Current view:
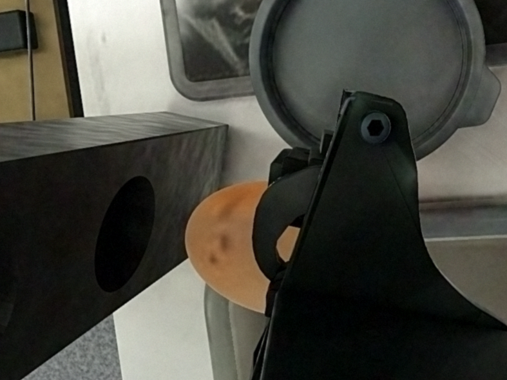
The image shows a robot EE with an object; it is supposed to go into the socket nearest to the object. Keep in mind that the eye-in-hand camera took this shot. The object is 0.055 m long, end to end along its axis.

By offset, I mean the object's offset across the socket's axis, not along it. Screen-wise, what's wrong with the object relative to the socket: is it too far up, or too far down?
It's too far up on the screen.

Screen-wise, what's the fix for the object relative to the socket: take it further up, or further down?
Take it further down on the screen.

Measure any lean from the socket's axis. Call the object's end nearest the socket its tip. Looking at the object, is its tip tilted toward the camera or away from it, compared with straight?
toward

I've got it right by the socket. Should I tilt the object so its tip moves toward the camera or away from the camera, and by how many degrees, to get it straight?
Tip away from the camera, 12.8°

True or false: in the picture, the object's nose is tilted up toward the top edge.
False

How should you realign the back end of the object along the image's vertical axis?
Tilt it down
